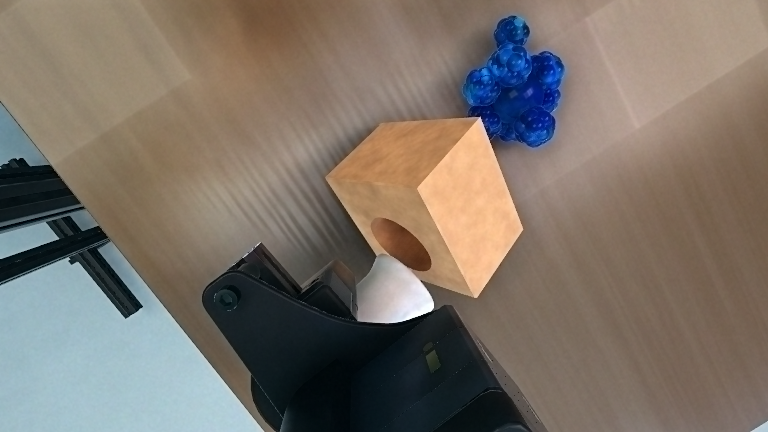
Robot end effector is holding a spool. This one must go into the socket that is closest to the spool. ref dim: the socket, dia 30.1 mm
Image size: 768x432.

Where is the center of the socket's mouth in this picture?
(400, 245)

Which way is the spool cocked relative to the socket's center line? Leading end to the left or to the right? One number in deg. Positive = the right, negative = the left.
6

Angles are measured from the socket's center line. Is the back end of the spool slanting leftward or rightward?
It slants leftward.

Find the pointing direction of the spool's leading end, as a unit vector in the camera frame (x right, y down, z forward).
[0.69, -0.63, 0.35]

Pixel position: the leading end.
(405, 281)

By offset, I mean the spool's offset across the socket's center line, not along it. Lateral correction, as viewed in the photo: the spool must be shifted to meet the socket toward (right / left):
Left

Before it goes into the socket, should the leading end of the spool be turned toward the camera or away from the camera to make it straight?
away

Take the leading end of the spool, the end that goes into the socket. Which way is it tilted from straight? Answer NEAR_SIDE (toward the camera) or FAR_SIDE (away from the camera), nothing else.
NEAR_SIDE

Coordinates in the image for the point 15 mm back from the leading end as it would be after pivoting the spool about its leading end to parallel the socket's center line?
(382, 311)

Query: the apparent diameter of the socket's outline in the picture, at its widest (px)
75

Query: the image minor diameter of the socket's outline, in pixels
30

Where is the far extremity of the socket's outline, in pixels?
(391, 256)

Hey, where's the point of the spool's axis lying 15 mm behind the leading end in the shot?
(378, 308)

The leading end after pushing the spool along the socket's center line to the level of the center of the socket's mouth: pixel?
(420, 262)

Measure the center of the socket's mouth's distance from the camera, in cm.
16.9 cm

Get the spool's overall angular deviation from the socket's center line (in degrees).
7
